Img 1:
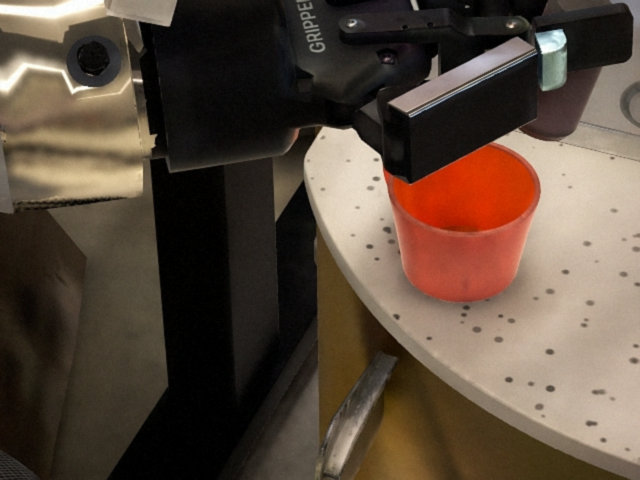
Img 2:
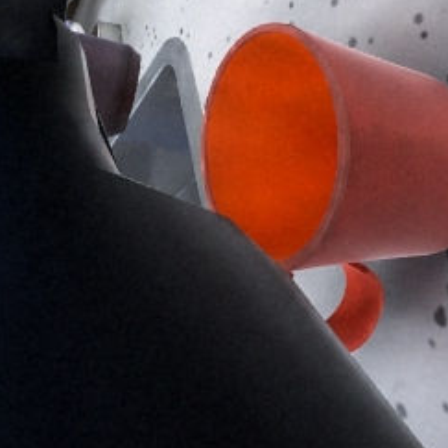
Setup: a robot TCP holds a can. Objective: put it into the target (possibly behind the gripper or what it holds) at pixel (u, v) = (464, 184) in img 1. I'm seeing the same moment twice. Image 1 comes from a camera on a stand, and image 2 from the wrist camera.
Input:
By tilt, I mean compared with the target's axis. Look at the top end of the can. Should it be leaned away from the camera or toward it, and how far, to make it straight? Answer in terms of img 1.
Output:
Toward the camera, 4 degrees

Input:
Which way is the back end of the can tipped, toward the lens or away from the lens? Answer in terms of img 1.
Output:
Away from the lens

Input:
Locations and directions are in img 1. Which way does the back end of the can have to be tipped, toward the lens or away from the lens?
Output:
Toward the lens

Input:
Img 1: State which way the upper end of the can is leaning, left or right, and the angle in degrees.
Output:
Right, 15 degrees

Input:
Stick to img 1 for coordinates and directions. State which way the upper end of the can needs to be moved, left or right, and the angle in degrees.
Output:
Left, 15 degrees

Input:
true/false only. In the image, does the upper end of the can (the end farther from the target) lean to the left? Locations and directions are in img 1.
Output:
false

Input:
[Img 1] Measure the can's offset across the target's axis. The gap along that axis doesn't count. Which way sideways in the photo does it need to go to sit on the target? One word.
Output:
left

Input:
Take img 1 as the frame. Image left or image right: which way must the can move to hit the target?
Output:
Image left

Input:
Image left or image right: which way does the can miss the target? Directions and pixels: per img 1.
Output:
Image right

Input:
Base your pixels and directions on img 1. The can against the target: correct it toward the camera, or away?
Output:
toward the camera

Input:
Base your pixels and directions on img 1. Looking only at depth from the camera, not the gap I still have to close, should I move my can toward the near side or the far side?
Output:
Toward the near side.
